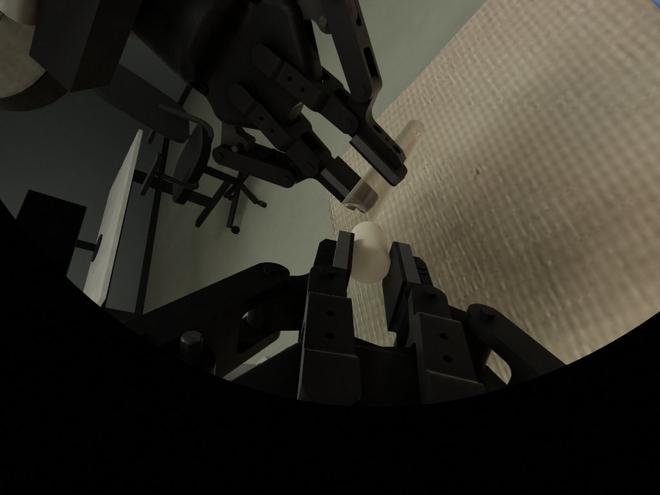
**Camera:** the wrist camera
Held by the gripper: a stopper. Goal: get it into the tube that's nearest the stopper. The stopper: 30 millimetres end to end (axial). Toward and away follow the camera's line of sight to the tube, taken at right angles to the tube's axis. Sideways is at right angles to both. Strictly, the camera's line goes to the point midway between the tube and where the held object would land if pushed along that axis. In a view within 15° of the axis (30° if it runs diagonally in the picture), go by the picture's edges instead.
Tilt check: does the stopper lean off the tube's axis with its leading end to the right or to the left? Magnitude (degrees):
left, 12 deg
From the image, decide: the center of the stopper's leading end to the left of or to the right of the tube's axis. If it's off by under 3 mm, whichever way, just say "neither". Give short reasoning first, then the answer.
Leading end at (367, 235), tube at (351, 222)
Gap along the axis ≈ 5.7 mm
Pushed straight in, it lands at (370, 230)
Its miss has a component of 20.6 px to the right
Scale that way ≈ 1.99 px/mm
Offset = 20.6 / 1.99 = 10.4 mm
Answer: right
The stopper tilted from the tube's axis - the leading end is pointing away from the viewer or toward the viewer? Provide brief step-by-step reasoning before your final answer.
Leading end at (367, 235)
30 mm back along its center line: (368, 265)
If it were straight, that would be at (349, 267)
The difference has a component of 9.9 px toward the viewer
At about 1.91 px/mm, that's 9.9 / 1.91 = 5.2 mm
Its back end leans asin(5.2 / 30) = 10° that way, so its leading end points away from the viewer
Answer: away
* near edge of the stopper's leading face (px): (375, 222)
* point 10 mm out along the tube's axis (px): (345, 231)
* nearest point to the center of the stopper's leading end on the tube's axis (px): (348, 227)
